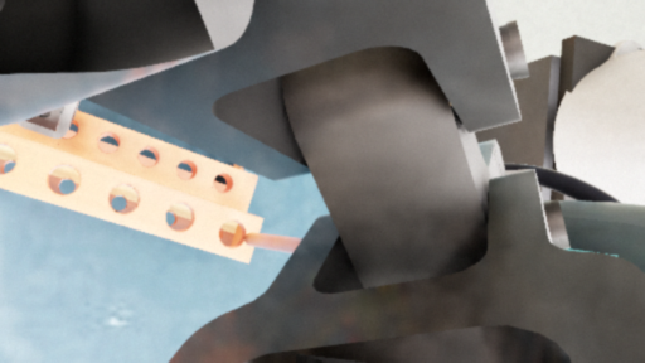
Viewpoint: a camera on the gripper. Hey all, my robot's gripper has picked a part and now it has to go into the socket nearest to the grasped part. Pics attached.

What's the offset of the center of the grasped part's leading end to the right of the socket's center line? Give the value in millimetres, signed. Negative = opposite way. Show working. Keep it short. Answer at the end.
Leading end at (245, 238), socket at (232, 233)
Gap along the axis ≈ 16.5 mm
Pushed straight in, it lands at (236, 236)
Its miss has a component of 3.7 px to the right
Scale that way ≈ 2.13 px/mm
Offset = 3.7 / 2.13 = 1.7 mm
Final answer: +1.7

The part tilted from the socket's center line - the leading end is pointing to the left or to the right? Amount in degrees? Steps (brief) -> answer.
Leading end at (245, 238)
50 mm back along its center line: (288, 244)
If it were straight, that would be at (280, 244)
The difference has a component of 8.4 px to the right
At about 2.69 px/mm, that's 8.4 / 2.69 = 3.1 mm
Its back end leans asin(3.1 / 50) = 4° that way, so its leading end points to the left
Final answer: 4° left

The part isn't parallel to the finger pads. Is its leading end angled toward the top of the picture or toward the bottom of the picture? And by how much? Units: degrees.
2° down

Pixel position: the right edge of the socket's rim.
(246, 233)

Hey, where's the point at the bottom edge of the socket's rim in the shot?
(232, 247)

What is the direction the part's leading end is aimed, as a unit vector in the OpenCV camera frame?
[-0.43, 0.04, 0.90]
